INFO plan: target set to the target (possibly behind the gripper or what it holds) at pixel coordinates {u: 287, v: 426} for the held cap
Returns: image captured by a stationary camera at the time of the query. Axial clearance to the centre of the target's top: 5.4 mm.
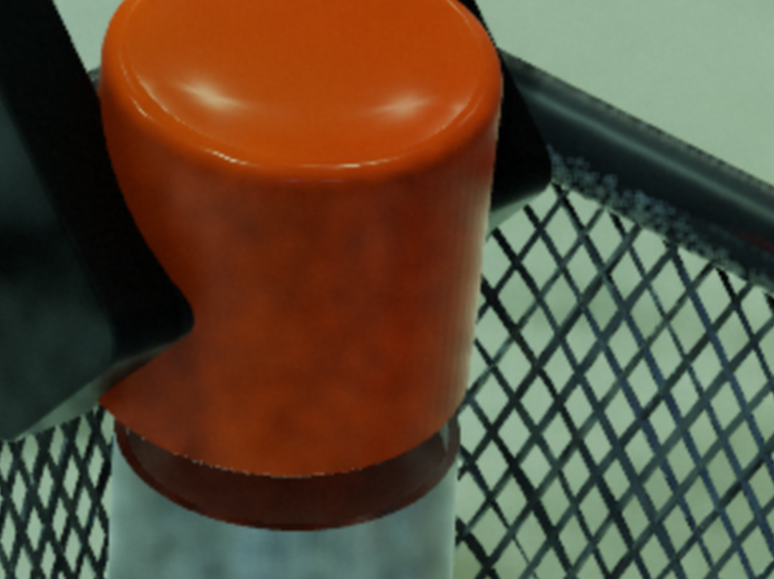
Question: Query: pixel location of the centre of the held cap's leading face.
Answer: (270, 353)
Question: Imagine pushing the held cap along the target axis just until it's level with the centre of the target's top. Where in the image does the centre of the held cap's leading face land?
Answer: (268, 417)
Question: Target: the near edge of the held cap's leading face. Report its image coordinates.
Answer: (264, 478)
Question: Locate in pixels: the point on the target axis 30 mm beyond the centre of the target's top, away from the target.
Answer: (304, 59)
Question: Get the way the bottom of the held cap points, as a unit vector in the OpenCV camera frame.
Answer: [-0.07, 0.78, 0.63]
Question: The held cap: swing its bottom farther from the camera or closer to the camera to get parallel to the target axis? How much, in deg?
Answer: 2.7 deg closer
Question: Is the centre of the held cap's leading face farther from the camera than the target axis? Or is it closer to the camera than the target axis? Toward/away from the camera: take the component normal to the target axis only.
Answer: Farther
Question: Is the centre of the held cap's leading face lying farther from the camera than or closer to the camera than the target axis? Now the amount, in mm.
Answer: 1.0 mm farther
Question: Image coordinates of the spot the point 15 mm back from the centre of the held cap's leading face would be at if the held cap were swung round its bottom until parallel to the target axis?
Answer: (279, 170)
